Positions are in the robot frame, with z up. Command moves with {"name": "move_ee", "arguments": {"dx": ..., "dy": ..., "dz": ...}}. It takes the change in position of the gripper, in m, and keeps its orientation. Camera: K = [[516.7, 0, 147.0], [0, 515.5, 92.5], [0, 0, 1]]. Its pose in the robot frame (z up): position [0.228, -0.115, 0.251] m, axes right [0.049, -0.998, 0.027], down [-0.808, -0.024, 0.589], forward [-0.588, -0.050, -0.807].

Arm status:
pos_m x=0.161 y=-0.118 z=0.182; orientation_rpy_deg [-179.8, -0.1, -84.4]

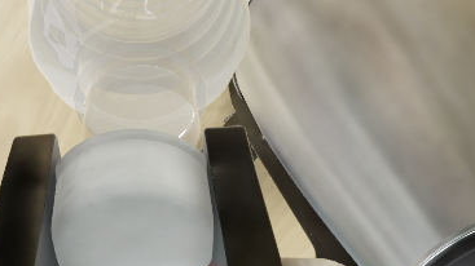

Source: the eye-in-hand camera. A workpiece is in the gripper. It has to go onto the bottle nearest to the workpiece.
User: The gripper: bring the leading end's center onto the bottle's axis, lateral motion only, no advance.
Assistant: {"name": "move_ee", "arguments": {"dx": -0.004, "dy": -0.002, "dz": 0.000}}
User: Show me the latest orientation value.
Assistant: [-179.8, -0.1, -84.4]
